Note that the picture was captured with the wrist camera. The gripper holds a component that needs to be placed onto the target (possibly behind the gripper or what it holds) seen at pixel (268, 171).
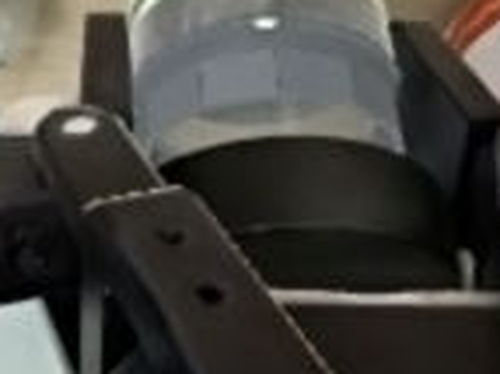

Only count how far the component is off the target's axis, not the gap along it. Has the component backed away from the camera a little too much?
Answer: No
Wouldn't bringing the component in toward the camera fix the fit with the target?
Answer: No
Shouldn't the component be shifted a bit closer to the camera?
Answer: No
